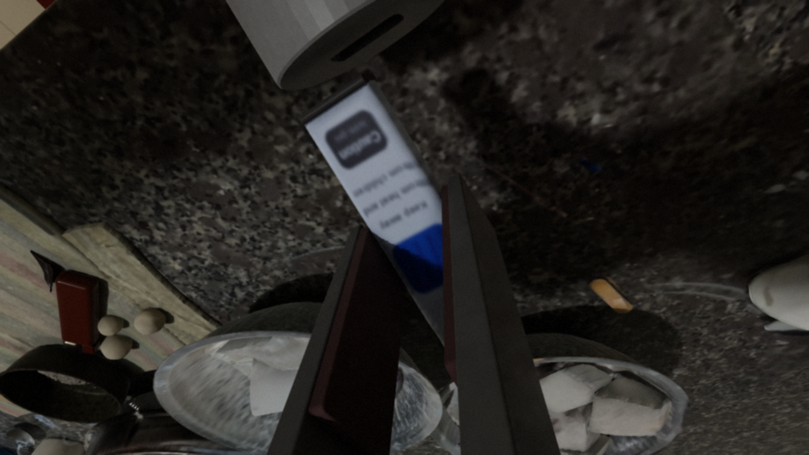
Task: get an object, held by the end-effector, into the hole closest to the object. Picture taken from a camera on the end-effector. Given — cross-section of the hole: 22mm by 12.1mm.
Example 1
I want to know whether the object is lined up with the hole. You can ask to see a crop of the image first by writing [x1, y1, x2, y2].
[170, 0, 610, 440]
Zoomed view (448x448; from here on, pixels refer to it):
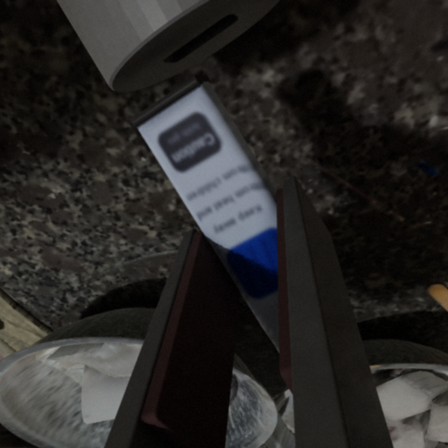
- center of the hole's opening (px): [201, 39]
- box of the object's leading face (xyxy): [128, 74, 207, 120]
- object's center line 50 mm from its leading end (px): [267, 264]
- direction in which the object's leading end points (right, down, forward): [-0.50, -0.83, -0.24]
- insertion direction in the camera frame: [-0.49, -0.84, -0.23]
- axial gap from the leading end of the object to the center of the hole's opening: 9.7 mm
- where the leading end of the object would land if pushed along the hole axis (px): [146, 59]
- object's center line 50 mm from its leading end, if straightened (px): [265, 266]

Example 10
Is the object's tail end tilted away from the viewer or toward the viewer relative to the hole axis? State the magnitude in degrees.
away, 1 deg

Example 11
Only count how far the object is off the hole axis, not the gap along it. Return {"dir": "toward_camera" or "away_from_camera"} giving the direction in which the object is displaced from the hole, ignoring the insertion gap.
{"dir": "toward_camera"}

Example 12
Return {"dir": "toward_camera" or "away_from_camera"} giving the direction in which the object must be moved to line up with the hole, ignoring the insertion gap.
{"dir": "away_from_camera"}

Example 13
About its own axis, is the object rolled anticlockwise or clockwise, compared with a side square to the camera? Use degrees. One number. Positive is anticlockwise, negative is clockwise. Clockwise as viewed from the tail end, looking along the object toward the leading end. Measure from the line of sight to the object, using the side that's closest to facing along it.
20

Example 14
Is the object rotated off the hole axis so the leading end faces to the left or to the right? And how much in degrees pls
left, 1 deg
